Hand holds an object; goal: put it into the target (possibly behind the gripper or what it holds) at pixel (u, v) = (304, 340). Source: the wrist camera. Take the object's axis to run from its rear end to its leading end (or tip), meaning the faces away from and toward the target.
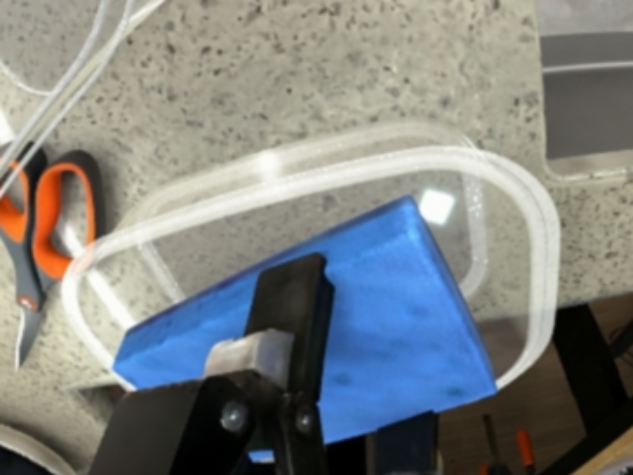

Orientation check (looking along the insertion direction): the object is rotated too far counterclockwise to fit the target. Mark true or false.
True
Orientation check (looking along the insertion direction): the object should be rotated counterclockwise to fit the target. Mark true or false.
False
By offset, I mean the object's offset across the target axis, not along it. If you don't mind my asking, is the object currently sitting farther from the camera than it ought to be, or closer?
closer
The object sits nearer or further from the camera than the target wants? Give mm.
Nearer, 13.6 mm.
